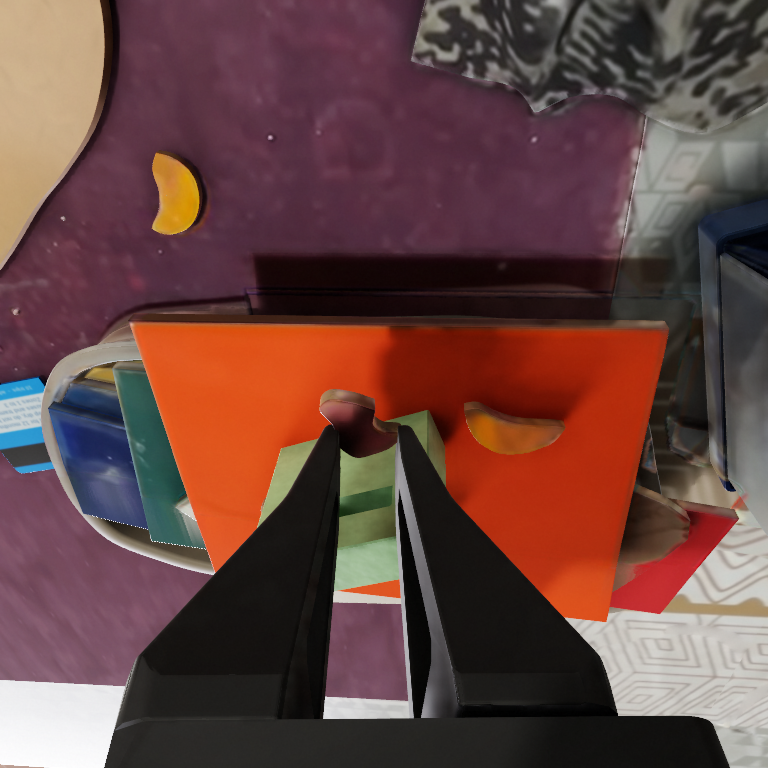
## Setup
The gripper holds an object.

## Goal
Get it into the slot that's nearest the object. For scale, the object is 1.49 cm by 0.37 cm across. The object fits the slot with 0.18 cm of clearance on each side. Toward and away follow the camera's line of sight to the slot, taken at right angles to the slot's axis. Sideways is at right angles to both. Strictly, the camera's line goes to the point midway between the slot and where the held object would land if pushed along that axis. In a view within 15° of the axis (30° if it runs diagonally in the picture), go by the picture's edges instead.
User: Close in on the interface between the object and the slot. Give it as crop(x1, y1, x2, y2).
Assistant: crop(310, 310, 600, 600)
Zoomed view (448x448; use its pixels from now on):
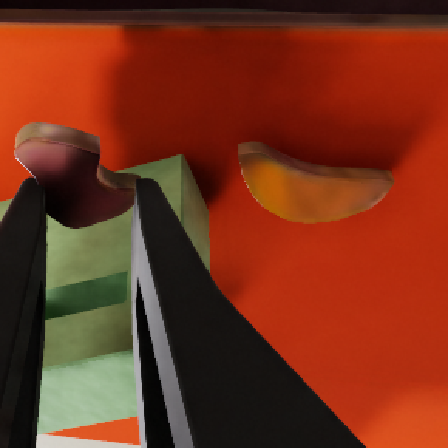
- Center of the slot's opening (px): (78, 297)
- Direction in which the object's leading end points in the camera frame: [0.49, 0.61, 0.63]
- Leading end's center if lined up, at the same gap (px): (28, 213)
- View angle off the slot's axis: 49.2°
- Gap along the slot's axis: 21 mm
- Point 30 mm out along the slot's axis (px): (4, 172)
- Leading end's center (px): (107, 212)
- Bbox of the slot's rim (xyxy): [27, 270, 128, 324]
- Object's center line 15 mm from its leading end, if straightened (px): (69, 140)
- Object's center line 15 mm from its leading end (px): (56, 156)
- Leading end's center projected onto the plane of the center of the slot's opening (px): (153, 299)
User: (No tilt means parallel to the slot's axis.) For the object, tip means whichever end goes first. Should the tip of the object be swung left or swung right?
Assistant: It should be swung left.
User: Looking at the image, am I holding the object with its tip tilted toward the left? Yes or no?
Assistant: No
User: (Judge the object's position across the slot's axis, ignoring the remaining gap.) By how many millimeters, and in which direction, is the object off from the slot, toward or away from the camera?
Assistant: 10 mm toward the camera
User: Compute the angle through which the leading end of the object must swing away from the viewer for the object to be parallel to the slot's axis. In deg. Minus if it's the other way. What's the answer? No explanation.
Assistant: -6.3
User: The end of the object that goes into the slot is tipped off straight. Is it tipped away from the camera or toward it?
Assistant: away
